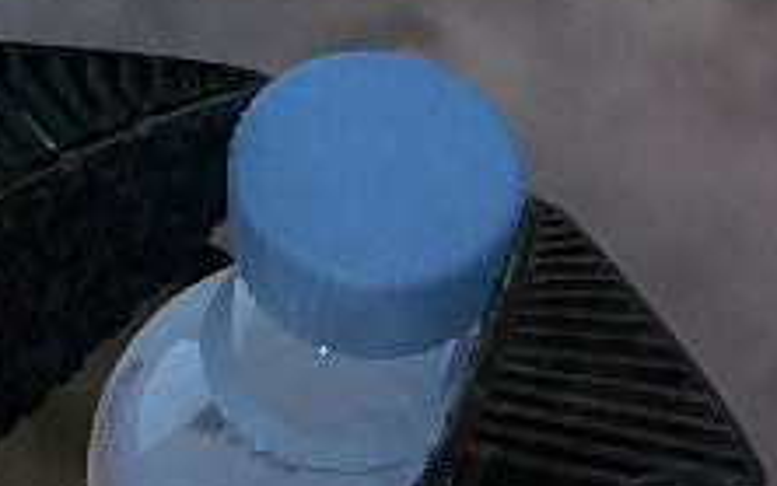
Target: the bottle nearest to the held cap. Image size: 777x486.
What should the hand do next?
Swing the held cap's rear end 4° right and 2° to the far side, pivoting on its bottom. Move the held cap 1 mm left and 5 mm to the near side. Then push it straight on.
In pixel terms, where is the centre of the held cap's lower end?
(372, 240)
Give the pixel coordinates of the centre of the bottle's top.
(350, 300)
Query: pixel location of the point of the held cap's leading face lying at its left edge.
(234, 212)
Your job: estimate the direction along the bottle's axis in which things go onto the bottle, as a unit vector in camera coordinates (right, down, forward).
[-0.23, 0.44, 0.87]
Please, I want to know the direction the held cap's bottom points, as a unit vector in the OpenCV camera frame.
[-0.16, 0.42, 0.89]
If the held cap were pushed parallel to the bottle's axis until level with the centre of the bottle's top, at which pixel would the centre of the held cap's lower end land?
(366, 266)
